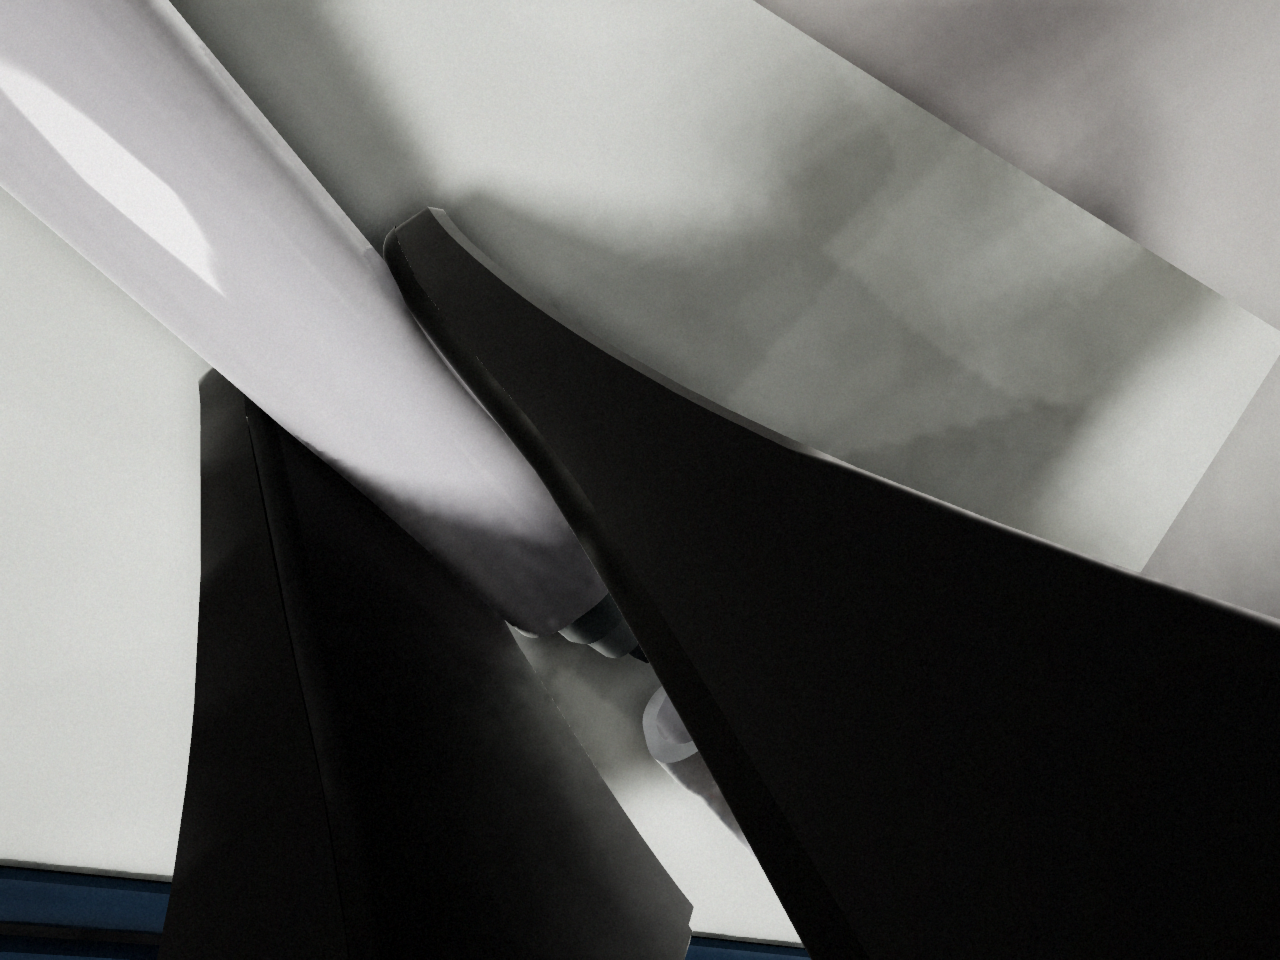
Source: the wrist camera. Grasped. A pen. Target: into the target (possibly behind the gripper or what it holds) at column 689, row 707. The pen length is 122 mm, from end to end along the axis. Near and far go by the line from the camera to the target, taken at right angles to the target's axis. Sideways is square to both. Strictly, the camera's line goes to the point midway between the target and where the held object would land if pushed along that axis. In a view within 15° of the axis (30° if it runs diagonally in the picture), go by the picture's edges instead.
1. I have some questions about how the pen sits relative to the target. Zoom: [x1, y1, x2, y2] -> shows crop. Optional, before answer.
[430, 500, 760, 830]
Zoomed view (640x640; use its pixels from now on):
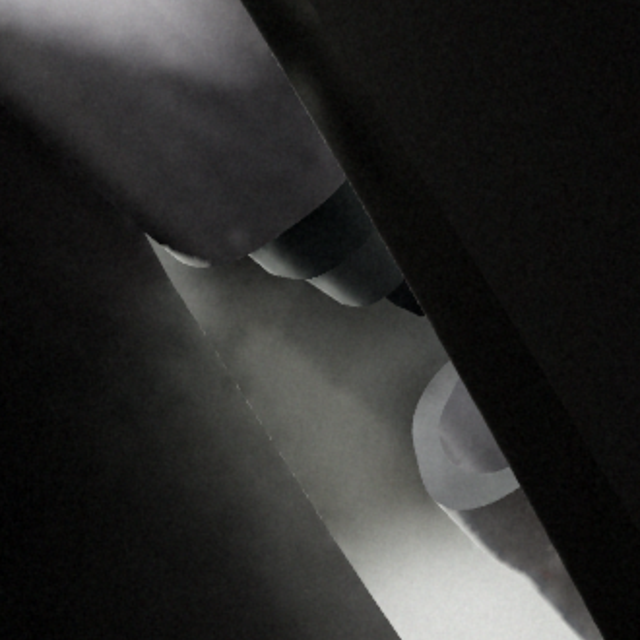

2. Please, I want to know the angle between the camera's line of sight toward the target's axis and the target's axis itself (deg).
51

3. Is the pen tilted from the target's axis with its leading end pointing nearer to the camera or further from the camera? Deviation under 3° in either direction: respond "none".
further

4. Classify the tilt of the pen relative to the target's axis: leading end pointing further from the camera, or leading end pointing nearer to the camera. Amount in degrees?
15° further

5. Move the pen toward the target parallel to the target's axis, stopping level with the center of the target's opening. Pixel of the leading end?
[484, 387]

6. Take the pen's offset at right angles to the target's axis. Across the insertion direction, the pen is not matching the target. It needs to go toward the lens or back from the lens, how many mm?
Toward the lens, 3 mm.

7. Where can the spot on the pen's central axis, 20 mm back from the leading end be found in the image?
[275, 162]

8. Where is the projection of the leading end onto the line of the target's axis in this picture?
[439, 327]

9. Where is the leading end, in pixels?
[422, 313]

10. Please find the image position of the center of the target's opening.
[502, 403]
